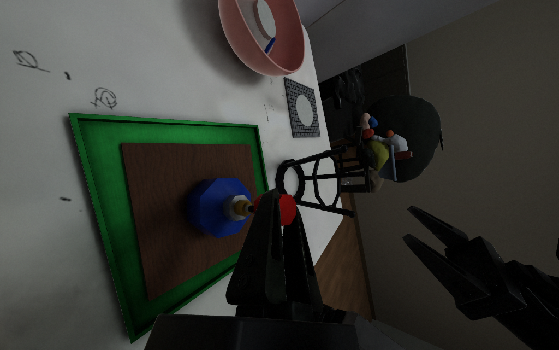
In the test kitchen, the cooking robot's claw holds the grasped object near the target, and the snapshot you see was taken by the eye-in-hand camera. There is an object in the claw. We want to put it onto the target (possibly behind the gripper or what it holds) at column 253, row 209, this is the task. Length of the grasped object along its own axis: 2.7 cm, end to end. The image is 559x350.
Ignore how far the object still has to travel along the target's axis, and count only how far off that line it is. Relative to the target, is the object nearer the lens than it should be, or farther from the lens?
Nearer
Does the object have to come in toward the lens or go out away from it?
out
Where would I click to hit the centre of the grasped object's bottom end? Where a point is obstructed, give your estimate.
(264, 207)
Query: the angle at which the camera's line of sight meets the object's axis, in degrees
42
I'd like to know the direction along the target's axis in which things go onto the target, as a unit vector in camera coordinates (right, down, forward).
[-0.76, 0.06, 0.65]
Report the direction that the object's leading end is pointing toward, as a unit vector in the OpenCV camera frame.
[-0.73, 0.06, 0.68]
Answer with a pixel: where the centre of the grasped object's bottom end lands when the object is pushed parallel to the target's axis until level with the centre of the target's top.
(252, 206)
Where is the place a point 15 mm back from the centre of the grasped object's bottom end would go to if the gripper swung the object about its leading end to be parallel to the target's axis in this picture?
(276, 208)
